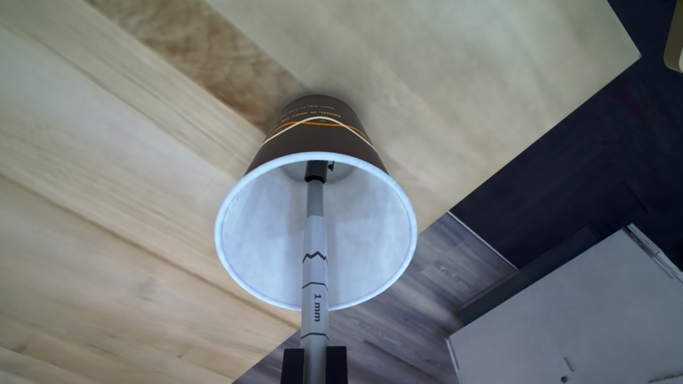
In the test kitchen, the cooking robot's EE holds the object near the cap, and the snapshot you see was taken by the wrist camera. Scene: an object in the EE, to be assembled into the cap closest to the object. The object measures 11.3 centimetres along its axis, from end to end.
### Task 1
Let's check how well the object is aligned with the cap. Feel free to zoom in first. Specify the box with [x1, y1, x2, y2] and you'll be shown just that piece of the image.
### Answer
[280, 150, 380, 250]
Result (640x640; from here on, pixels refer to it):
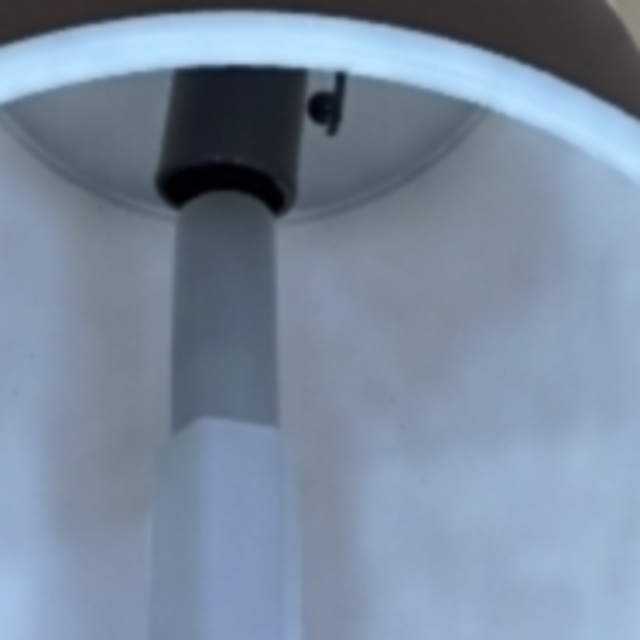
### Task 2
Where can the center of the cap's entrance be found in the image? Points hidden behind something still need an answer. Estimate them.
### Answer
[225, 194]
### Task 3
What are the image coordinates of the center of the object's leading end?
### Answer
[225, 229]
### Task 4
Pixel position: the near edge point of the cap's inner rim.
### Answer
[228, 166]
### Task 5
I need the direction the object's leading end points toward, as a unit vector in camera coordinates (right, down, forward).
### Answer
[-0.05, -0.70, 0.71]
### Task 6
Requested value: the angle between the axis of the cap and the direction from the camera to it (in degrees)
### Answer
63°
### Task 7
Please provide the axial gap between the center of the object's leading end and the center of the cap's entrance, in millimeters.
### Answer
3.1 mm
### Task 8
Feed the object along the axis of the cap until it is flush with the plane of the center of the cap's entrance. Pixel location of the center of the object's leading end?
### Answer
[229, 197]
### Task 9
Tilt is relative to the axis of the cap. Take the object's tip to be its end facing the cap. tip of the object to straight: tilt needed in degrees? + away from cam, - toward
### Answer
-21°
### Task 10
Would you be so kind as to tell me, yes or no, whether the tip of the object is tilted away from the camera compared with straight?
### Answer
Yes
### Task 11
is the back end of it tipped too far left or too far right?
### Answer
right
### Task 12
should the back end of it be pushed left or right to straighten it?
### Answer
left
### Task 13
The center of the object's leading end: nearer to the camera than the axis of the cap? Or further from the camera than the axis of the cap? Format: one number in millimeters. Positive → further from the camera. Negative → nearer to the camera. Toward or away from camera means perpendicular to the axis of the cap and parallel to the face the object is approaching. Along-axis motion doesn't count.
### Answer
+0.5
